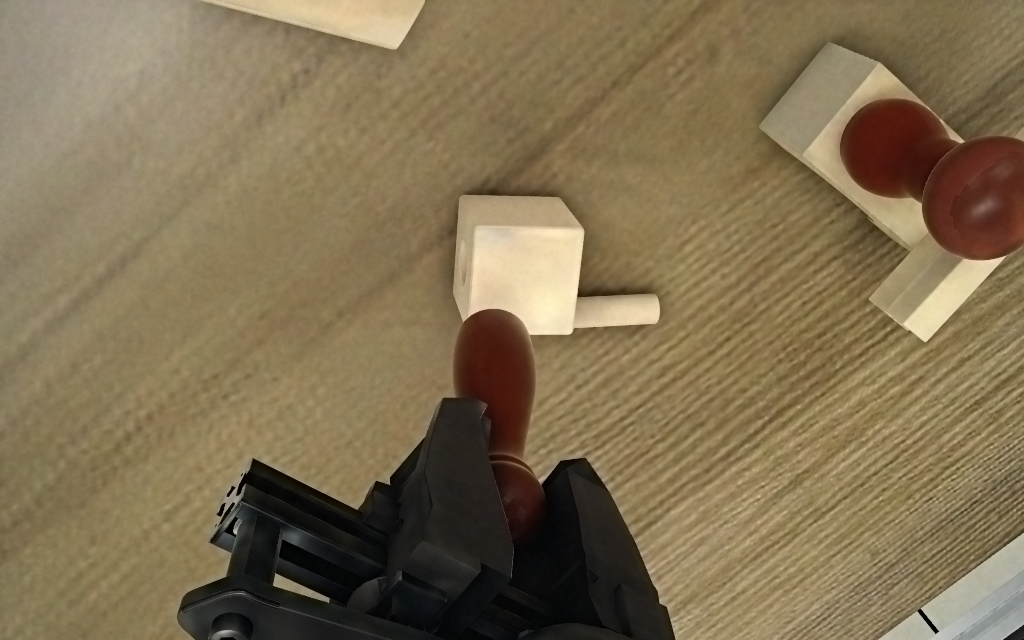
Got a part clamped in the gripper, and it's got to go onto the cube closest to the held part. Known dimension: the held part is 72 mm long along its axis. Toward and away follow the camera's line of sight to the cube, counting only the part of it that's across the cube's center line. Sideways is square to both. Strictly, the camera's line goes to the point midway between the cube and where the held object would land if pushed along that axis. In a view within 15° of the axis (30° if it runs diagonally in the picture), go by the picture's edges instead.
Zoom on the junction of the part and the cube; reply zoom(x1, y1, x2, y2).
zoom(310, 200, 670, 560)
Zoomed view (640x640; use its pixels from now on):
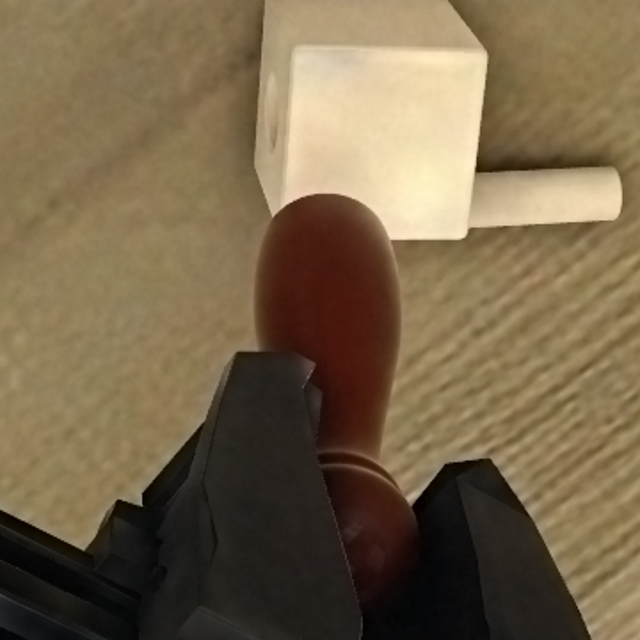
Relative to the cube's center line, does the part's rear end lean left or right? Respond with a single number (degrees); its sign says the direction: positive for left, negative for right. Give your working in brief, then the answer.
Leading end at (325, 246)
50 mm back along its center line: (332, 471)
If it were straight, that would be at (402, 441)
The difference has a component of 76.0 px left
At about 8.99 px/mm, that's 76.0 / 8.99 = 8.5 mm
Its rear end leans asin(8.5 / 50) = 10° that way, so its leading end points right
Answer: +10
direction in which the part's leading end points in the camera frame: [-0.03, -0.48, 0.87]
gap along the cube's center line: 22.3 mm
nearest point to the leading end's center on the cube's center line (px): (417, 213)
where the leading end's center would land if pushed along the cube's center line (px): (299, 180)
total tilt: 10 degrees
